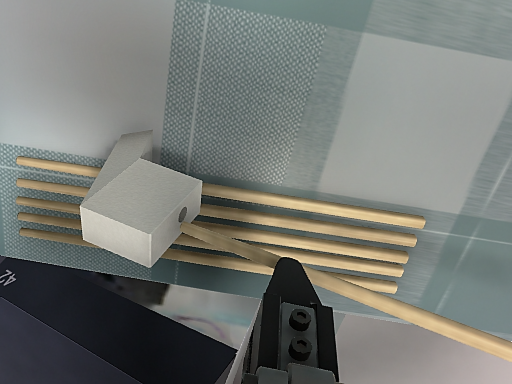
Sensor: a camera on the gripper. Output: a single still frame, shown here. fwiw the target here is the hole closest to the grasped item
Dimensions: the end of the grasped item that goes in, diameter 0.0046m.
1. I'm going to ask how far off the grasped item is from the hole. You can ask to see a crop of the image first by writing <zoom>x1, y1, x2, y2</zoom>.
<zoom>140, 160, 270, 290</zoom>
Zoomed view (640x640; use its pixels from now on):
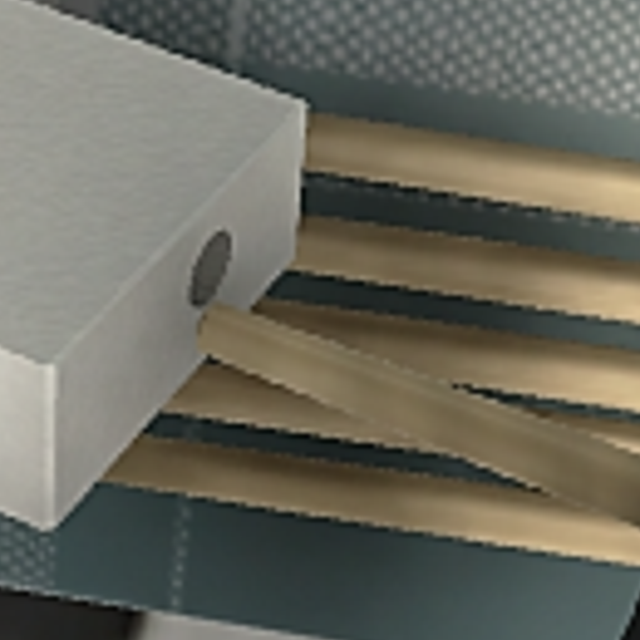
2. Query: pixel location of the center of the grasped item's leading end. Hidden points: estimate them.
(202, 324)
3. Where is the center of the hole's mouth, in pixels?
(210, 268)
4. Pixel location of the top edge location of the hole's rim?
(226, 229)
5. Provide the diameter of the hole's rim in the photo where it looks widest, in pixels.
84
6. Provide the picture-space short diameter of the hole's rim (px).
30
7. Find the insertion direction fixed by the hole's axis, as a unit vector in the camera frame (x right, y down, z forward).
[-0.91, -0.33, 0.24]
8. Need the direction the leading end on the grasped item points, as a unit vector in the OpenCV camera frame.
[-0.93, -0.33, 0.17]
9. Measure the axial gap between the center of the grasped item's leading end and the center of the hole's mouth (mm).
2.1
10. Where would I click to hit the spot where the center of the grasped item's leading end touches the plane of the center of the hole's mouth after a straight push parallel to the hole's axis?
(177, 314)
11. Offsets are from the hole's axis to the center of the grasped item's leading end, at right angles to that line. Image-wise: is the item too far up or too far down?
Too far down
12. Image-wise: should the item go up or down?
Up
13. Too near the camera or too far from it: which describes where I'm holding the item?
Too near the camera.
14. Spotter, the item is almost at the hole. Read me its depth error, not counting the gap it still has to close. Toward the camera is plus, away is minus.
+2.8 mm
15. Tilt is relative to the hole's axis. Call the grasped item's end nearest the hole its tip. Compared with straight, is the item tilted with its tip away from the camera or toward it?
It's tilted with its tip toward the camera.
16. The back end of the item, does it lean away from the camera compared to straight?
Yes
